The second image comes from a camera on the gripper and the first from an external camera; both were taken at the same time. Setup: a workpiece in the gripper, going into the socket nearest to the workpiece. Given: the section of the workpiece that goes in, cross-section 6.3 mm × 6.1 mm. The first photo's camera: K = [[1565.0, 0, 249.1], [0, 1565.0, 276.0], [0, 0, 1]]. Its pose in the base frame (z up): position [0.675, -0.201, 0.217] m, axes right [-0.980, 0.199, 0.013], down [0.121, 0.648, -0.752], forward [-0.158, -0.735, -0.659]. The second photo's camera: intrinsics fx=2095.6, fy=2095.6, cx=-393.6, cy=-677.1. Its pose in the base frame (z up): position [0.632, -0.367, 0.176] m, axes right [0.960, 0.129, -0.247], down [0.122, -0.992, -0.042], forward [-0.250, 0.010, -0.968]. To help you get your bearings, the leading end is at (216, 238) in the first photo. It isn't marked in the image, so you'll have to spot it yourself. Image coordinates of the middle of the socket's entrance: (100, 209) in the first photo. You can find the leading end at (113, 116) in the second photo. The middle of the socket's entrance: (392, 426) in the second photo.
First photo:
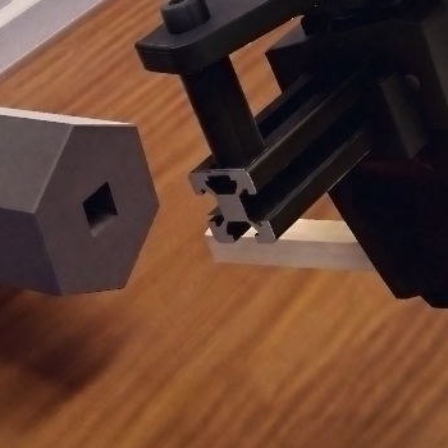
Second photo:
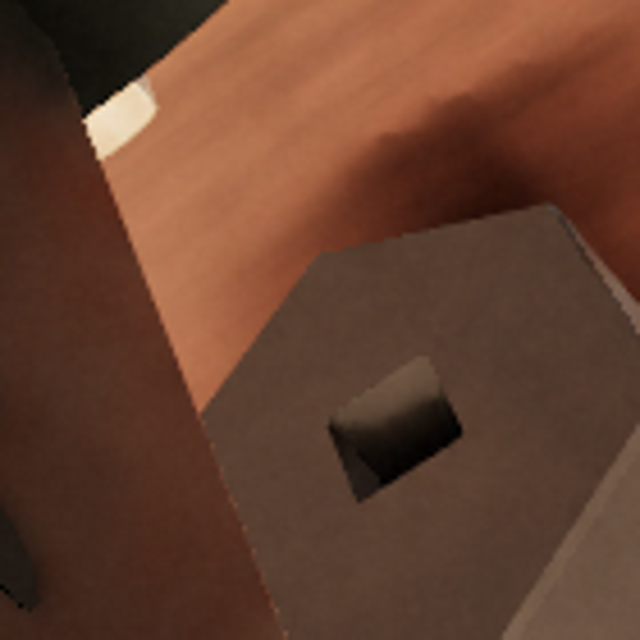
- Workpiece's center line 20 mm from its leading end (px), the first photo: (306, 242)

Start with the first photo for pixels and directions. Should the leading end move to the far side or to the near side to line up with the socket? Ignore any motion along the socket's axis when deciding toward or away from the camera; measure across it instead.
Near side

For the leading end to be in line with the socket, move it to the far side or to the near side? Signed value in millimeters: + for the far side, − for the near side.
-3

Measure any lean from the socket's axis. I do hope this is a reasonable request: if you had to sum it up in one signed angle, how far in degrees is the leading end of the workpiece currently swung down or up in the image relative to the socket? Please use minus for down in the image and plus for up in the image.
-6°
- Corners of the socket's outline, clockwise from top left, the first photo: (81, 203), (107, 180), (118, 215), (93, 237)
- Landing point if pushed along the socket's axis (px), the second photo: (358, 403)
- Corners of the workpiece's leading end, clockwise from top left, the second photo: (62, 115), (141, 59), (167, 116), (85, 175)
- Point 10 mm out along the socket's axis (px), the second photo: (291, 308)

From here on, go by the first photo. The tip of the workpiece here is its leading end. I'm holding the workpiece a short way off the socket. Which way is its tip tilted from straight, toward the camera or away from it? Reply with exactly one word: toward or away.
away
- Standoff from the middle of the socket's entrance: 25 mm

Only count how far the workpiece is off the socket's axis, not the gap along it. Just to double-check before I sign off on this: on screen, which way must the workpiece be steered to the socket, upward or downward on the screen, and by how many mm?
Upward, 2 mm

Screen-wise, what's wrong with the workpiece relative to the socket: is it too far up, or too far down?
It's too far down on the screen.
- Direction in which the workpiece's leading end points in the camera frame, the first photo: [-0.78, -0.04, 0.63]
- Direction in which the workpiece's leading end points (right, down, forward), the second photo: [0.64, 0.74, 0.21]
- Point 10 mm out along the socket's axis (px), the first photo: (142, 216)
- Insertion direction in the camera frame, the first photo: [-0.82, -0.15, 0.56]
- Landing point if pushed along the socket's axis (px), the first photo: (109, 220)

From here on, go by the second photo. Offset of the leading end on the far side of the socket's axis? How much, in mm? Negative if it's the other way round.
4

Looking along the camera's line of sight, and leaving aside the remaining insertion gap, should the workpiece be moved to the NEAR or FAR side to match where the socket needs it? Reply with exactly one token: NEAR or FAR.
NEAR
